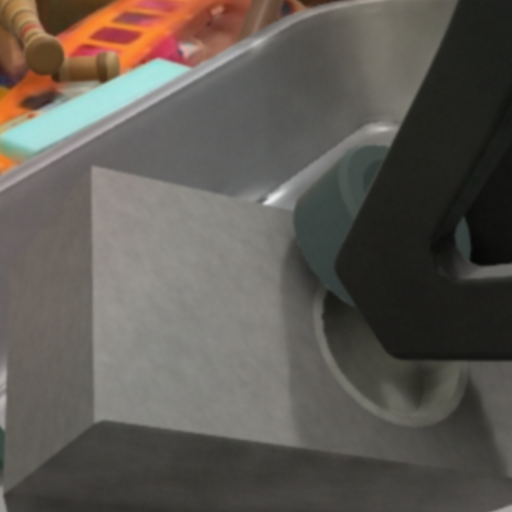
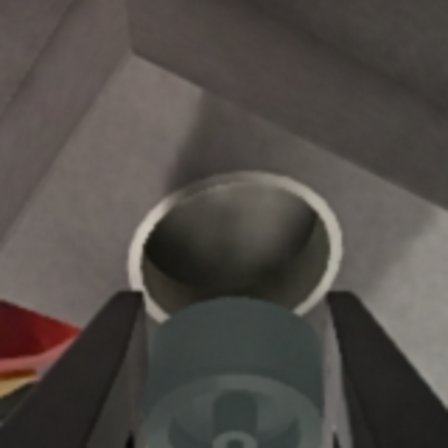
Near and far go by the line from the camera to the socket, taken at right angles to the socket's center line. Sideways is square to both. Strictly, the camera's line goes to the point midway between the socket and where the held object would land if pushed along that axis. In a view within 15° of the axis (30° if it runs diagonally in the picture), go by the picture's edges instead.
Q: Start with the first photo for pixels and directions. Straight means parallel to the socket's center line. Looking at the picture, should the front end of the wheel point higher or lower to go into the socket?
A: higher
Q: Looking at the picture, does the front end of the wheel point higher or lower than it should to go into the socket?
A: lower
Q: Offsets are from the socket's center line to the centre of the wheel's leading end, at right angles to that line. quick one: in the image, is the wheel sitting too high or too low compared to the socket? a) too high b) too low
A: a
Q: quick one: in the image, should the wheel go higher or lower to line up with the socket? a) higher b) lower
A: b
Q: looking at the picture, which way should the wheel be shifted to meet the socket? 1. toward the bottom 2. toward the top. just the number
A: 1
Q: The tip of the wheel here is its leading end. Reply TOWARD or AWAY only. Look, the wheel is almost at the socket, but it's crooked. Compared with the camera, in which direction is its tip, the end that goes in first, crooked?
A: TOWARD
